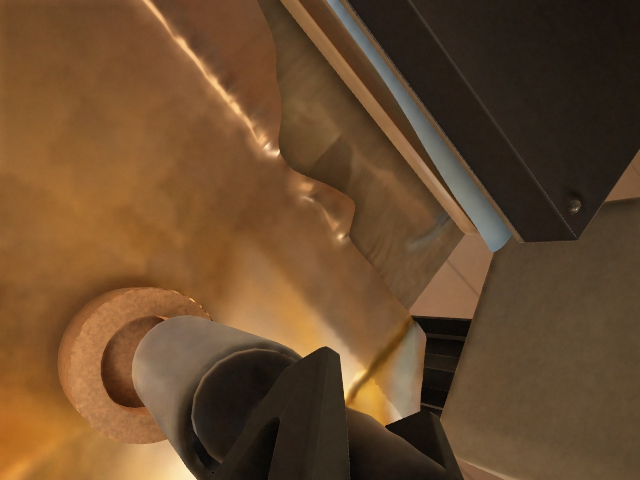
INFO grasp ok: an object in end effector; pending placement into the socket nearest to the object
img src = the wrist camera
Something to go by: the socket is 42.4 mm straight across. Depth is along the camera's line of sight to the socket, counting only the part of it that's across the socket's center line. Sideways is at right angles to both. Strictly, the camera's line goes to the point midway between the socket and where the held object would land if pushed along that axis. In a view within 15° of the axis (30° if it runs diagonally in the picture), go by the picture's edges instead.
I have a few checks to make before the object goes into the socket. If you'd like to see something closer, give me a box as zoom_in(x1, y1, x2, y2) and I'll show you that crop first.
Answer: zoom_in(50, 210, 320, 480)
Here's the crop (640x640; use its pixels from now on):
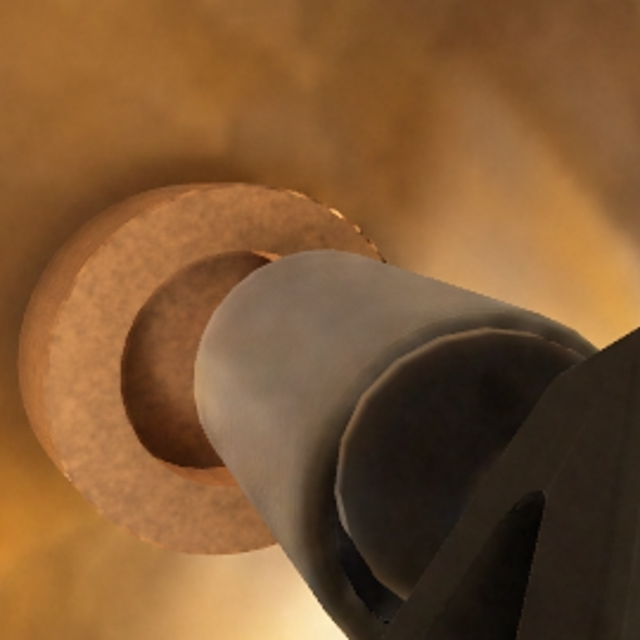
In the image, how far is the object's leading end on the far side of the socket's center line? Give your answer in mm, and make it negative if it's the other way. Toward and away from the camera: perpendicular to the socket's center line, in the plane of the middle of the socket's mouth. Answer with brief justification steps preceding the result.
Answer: Leading end at (316, 370), socket at (239, 367)
Gap along the axis ≈ 24.7 mm
Pushed straight in, it lands at (277, 355)
Its miss has a component of 29.3 px away from the camera
Scale that way ≈ 5.28 px/mm
Offset = 29.3 / 5.28 = 5.5 mm
So: 5.5
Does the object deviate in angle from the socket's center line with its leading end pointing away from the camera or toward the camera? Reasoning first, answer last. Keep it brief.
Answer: If it were straight, the object would be seen about 18° from end-on
It's seen about 15° from end-on
Its back end leans 18 - 15 = 3° toward the camera, so its leading end points away from the camera
So: away
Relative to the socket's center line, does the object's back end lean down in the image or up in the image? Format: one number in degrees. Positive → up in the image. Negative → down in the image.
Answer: -5
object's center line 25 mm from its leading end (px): (350, 397)
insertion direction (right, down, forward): [-0.49, 0.07, 0.87]
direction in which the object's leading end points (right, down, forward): [-0.41, 0.02, 0.91]
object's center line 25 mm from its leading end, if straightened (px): (364, 387)
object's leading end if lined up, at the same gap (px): (276, 383)
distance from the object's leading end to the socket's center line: 7.1 mm
